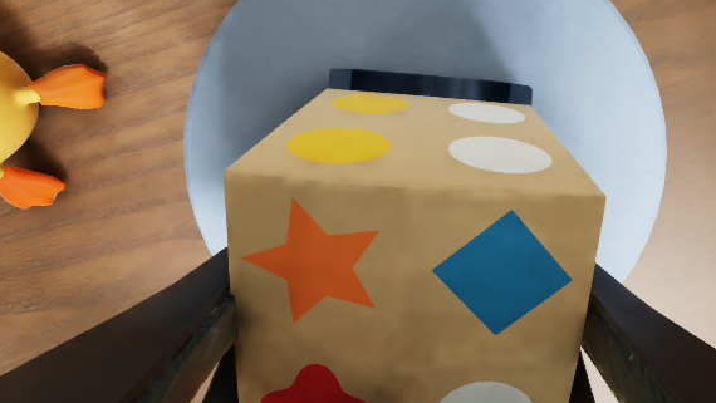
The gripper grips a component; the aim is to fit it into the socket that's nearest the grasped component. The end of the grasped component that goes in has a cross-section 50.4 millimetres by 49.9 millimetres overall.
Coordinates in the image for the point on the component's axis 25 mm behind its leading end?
(415, 245)
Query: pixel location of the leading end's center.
(419, 189)
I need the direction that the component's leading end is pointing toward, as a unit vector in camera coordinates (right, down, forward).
[0.03, -0.28, 0.96]
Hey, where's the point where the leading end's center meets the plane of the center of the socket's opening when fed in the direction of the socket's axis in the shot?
(419, 186)
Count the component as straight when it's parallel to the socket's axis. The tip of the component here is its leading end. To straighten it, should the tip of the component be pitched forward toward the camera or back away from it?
The tip should be pitched back away from the camera.
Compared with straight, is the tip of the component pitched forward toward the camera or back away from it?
The tip is pitched forward toward the camera.
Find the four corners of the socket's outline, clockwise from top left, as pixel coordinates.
(328, 64), (535, 85), (506, 274), (318, 255)
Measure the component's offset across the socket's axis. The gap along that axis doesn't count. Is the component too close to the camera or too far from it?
Too far
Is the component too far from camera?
Yes
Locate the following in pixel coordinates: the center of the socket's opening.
(421, 174)
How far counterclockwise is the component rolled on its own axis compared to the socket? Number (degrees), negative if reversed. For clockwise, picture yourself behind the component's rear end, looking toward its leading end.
1
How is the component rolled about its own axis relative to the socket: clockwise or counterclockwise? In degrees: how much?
1° counterclockwise
